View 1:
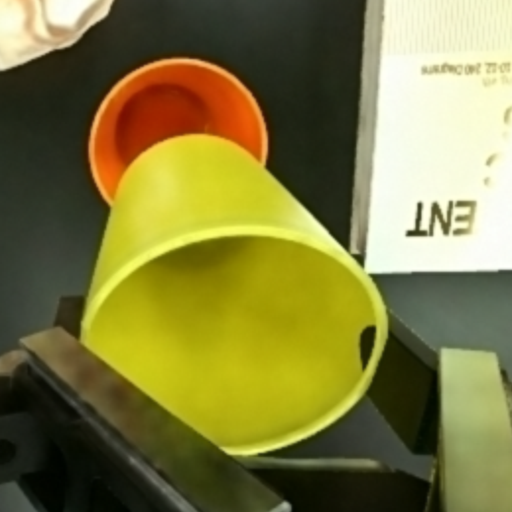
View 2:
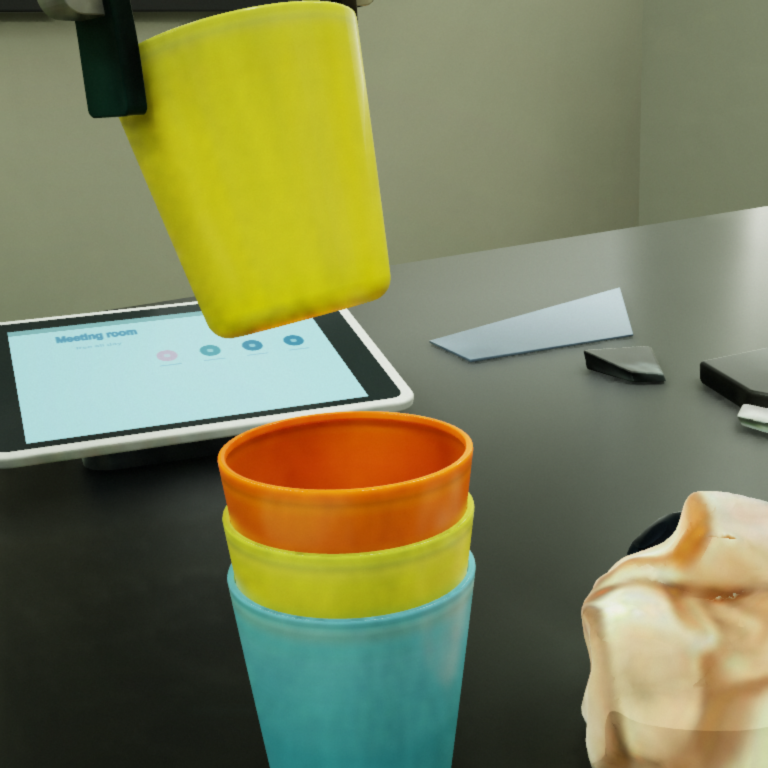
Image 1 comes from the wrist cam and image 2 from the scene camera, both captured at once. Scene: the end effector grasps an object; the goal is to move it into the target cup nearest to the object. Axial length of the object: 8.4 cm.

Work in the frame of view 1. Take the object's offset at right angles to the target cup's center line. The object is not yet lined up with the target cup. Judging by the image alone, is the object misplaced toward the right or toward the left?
Toward the right

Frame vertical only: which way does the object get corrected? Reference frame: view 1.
Toward the top

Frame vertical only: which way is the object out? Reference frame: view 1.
Toward the bottom

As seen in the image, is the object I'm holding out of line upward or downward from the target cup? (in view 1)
downward

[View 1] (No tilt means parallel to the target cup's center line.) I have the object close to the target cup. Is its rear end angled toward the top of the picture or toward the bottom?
Bottom

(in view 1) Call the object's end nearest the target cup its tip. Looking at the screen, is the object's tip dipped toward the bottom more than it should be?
No

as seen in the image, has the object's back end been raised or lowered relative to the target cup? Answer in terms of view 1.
it's been lowered.
